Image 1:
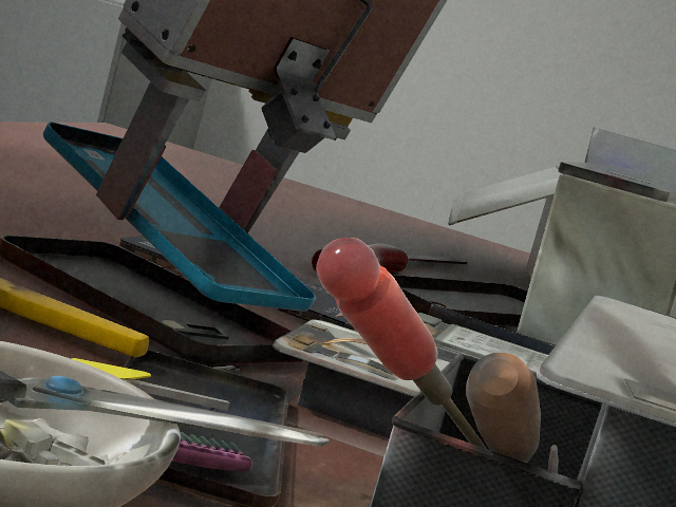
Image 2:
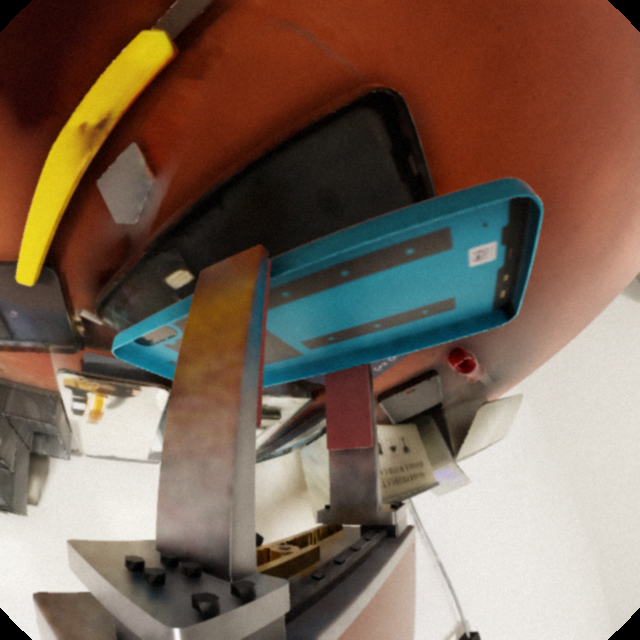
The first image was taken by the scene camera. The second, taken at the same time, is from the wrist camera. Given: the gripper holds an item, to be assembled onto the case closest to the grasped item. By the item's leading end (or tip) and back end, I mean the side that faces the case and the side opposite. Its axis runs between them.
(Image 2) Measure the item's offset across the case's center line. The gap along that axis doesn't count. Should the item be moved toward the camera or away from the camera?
toward the camera
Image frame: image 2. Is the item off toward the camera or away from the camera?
away from the camera
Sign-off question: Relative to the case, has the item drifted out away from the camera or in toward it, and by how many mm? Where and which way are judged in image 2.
Out away from the camera, 6 mm
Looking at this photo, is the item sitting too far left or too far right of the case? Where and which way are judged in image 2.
It's sitting too far right.
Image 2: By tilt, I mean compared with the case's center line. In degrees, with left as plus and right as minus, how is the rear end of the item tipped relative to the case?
+12°
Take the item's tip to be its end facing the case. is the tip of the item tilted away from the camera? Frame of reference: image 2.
no
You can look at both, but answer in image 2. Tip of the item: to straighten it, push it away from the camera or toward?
Away
